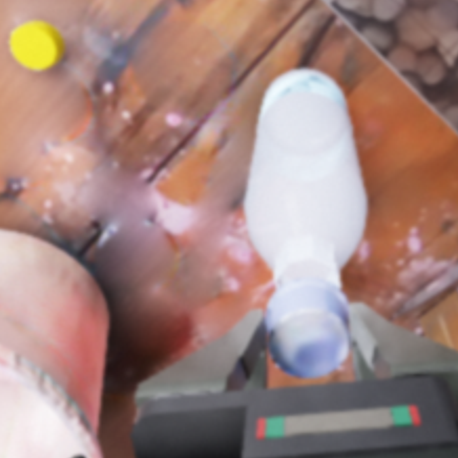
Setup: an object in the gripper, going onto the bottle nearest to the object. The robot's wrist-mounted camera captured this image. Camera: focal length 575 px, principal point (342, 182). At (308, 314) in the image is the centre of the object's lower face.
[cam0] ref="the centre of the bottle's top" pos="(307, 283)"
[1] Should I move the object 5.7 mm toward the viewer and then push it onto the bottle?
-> Not yet. Tilt the object's rear end 6 deg away from the viewer, pivoting on its leading end. Then make that move, and slide it straight on.
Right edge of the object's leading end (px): (350, 312)
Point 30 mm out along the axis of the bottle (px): (308, 333)
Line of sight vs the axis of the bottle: 36 deg
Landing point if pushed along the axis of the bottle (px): (307, 295)
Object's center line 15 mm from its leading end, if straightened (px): (308, 341)
